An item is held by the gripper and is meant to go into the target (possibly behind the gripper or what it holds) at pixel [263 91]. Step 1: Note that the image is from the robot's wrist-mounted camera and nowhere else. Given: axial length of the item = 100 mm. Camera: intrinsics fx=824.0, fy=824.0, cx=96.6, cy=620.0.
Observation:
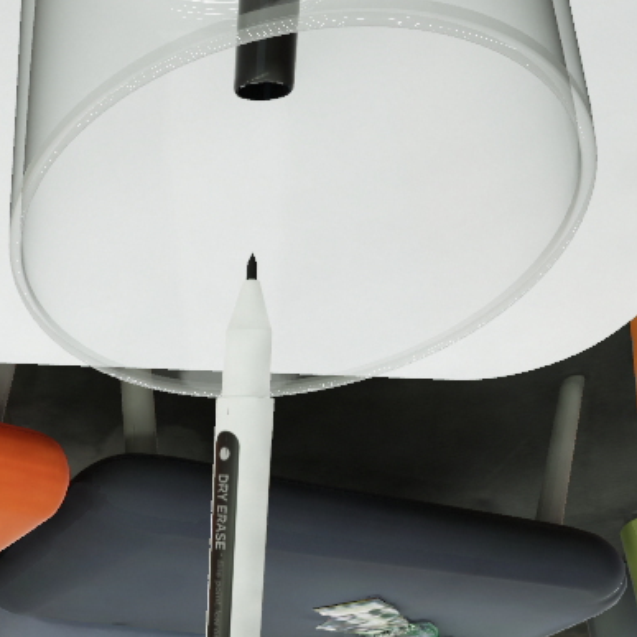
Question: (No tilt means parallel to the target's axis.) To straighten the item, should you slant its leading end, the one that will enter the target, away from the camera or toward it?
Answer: toward
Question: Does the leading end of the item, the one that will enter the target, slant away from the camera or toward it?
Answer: away
